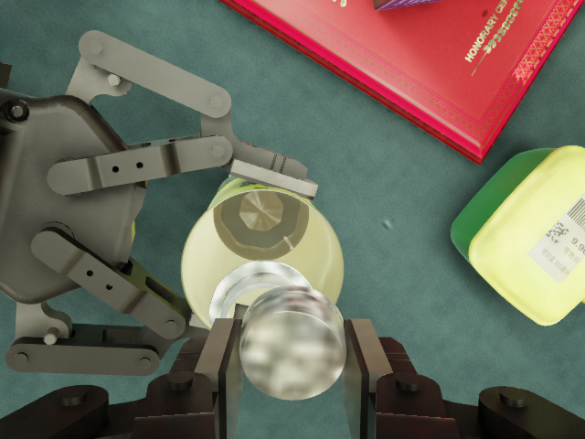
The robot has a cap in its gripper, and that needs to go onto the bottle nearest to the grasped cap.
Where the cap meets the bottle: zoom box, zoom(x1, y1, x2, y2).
zoom(170, 199, 410, 439)
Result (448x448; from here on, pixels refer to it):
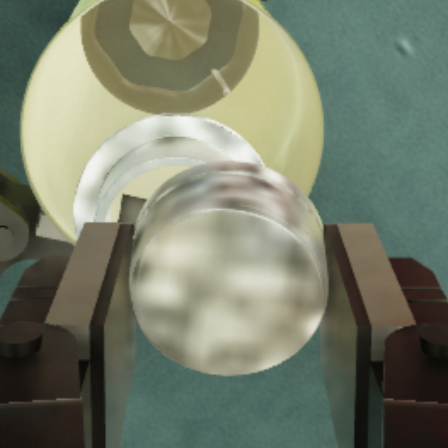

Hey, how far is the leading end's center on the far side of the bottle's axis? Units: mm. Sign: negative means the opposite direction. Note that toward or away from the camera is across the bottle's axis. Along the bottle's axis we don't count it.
1

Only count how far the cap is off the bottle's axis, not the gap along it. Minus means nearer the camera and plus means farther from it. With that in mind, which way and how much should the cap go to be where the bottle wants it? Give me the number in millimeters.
-1 mm

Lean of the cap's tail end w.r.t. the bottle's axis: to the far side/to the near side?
Far side

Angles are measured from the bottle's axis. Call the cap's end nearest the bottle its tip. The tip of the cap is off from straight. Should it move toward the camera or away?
away

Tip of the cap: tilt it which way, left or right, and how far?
5° to the left

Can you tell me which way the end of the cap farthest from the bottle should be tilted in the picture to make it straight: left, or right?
Right

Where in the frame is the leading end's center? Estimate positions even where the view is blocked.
(228, 247)

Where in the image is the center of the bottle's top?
(176, 237)

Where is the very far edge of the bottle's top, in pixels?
(185, 315)

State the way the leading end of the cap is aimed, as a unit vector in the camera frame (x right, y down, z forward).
[0.00, -0.34, 0.94]

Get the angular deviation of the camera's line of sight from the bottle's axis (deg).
20 degrees

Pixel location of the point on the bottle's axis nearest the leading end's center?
(176, 248)

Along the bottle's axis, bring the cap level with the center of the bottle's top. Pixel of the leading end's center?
(226, 235)

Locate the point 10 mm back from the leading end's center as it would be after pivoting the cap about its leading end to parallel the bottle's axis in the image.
(233, 273)
